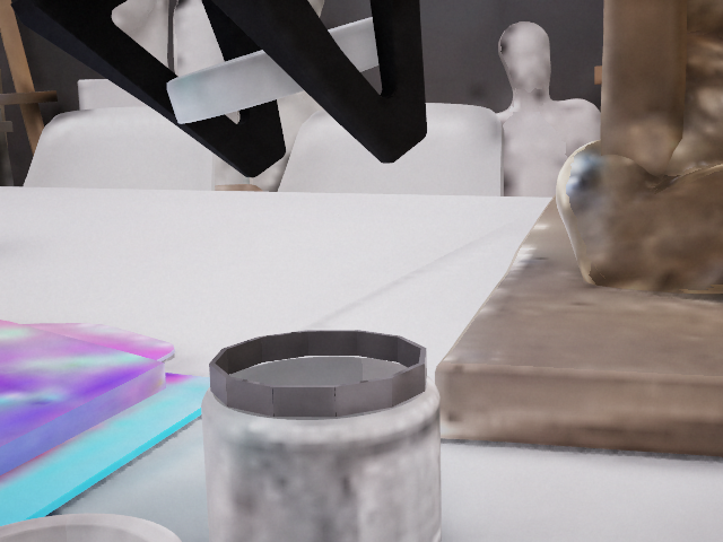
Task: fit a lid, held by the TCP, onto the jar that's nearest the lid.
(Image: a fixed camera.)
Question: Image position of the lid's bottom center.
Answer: [289, 87]
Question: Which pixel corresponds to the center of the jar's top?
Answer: [319, 355]
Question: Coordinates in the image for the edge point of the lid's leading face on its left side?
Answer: [178, 122]
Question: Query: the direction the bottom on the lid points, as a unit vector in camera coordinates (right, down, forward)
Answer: [0.29, 0.93, 0.24]
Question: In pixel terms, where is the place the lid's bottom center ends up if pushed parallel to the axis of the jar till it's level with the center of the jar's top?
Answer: [300, 332]
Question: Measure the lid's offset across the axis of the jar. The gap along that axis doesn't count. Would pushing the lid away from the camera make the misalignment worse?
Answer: Yes
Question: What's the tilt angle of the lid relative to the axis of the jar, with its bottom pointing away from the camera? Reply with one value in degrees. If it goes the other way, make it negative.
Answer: 3
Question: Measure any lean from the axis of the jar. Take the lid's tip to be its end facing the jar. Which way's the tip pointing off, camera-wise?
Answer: Away from the camera.
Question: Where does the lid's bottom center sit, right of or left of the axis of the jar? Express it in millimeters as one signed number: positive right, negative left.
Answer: -4.8
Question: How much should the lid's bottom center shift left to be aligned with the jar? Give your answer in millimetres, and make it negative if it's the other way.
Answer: -4.8
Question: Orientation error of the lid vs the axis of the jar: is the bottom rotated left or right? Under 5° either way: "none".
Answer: right
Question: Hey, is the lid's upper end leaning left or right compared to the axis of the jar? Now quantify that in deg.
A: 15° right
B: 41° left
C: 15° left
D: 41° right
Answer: C
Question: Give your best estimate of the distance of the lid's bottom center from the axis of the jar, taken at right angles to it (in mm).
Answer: 24.8 mm
